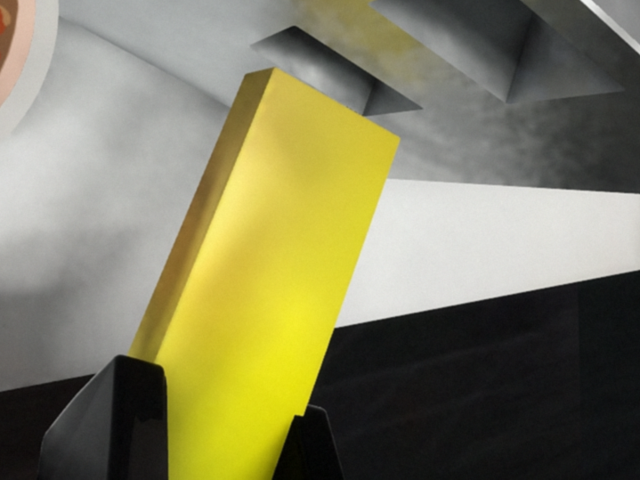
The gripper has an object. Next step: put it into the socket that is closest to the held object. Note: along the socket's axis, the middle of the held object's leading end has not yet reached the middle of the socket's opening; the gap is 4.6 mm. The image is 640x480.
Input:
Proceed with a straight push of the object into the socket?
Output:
No. Twist the object 4 degrees clockwise, as seen from its back end. Then slide it straight in.

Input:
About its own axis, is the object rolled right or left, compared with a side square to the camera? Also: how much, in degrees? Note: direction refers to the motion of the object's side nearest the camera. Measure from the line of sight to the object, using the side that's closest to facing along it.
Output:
27 degrees right

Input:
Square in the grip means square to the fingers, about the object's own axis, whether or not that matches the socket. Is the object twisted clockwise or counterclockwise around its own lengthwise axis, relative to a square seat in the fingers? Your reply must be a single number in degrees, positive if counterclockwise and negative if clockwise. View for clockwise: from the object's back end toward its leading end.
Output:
5
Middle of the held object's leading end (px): (322, 101)
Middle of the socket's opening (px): (334, 77)
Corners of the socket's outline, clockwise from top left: (243, 44), (295, 25), (427, 110), (363, 116)
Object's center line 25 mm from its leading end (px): (265, 248)
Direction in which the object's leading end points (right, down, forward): [0.38, -0.91, 0.18]
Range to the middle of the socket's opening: 9.4 cm
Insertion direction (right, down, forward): [0.36, -0.91, 0.21]
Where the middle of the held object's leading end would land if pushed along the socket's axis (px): (332, 76)
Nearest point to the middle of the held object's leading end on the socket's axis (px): (324, 102)
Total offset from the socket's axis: 0.0 cm
